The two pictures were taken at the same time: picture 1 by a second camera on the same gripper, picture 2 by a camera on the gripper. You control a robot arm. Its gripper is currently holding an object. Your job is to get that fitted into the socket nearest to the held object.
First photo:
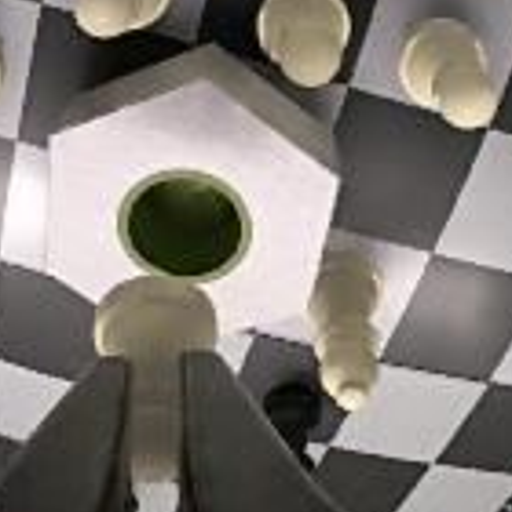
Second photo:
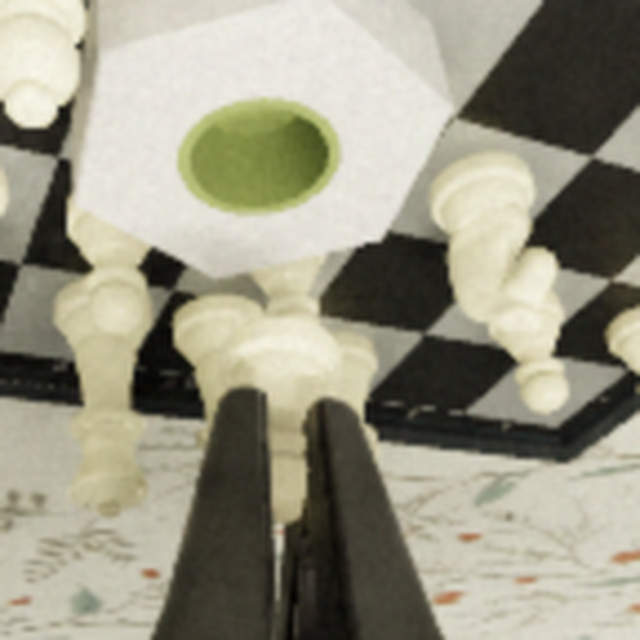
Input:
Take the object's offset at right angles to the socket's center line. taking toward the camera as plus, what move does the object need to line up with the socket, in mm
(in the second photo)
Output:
+4 mm
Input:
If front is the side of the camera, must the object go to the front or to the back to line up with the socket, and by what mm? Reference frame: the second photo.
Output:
To the front, 4 mm.
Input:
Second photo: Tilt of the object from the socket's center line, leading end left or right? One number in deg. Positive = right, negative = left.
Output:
6
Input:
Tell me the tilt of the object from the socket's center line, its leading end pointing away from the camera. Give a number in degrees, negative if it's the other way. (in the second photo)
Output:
8
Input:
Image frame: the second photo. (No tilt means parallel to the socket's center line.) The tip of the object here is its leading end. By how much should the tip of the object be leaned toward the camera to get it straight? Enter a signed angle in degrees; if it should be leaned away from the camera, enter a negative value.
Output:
8°
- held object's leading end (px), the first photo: (156,318)
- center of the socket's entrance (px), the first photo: (184,229)
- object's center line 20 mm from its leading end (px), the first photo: (154,447)
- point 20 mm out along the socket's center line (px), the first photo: (167,302)
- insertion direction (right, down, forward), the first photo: [0.15, -0.36, 0.92]
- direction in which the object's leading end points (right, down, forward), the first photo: [0.01, -0.46, 0.89]
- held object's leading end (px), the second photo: (280,355)
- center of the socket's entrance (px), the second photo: (259,160)
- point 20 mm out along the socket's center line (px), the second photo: (275,278)
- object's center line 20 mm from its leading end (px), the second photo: (279,489)
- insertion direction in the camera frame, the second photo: [-0.13, -0.87, 0.48]
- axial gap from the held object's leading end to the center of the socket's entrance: 29 mm
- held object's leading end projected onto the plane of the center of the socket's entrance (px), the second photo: (257,182)
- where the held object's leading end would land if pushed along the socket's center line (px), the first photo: (182,207)
